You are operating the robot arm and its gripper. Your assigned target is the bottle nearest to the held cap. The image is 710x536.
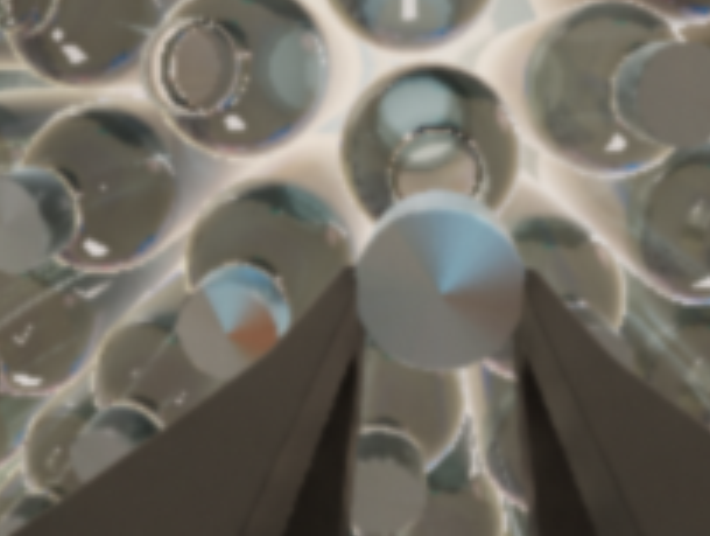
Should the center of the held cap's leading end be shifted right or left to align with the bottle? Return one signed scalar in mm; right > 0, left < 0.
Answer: +2.2

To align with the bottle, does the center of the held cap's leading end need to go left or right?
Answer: right

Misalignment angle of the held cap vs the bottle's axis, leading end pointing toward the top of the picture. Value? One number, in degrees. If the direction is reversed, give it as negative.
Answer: -1.0

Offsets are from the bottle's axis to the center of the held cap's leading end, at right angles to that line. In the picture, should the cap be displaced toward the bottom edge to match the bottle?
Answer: No

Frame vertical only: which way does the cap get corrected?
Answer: Toward the top

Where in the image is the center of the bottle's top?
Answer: x=439, y=184

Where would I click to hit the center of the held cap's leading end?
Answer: x=440, y=264

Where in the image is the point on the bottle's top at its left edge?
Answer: x=389, y=184

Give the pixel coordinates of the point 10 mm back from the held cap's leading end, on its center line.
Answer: x=439, y=281

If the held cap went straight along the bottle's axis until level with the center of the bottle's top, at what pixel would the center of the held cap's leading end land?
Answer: x=430, y=215

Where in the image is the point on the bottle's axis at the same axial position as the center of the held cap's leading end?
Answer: x=451, y=224
